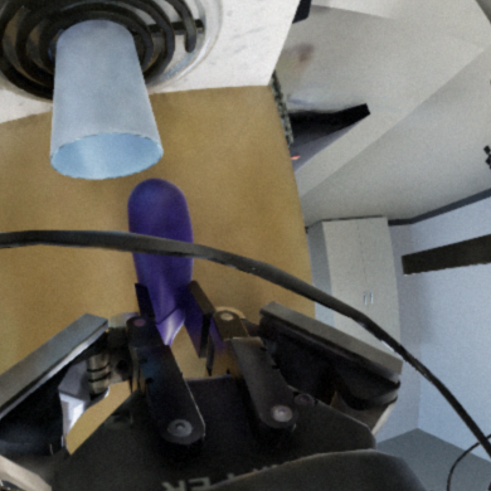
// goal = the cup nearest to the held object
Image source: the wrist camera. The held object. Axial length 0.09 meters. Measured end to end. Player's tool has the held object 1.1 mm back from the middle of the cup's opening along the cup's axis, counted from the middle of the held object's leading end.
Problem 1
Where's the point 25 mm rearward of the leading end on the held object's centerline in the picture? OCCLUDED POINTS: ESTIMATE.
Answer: (159, 227)
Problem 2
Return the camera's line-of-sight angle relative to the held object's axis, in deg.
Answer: 75
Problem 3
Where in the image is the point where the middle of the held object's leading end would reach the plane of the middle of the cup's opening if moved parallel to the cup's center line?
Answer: (152, 176)
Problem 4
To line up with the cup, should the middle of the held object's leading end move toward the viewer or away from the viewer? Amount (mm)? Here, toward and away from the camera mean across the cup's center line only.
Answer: 28.7 mm toward
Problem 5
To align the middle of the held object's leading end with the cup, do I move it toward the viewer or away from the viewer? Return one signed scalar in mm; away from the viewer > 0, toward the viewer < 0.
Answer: -28.7
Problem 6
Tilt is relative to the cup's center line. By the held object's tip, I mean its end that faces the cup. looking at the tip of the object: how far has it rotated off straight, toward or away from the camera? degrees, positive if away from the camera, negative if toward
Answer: -5°
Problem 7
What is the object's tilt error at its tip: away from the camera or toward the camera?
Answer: The tip is off by 5° toward the camera.
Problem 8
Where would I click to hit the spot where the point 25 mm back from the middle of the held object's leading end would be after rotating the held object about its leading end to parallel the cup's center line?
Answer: (159, 227)
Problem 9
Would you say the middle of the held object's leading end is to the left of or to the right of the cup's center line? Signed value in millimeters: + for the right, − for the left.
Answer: 20.2
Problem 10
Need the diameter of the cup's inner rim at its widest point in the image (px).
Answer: 109
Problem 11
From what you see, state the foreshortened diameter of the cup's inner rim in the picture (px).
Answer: 43
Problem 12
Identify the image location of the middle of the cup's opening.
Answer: (106, 159)
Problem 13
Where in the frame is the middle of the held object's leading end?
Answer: (153, 178)
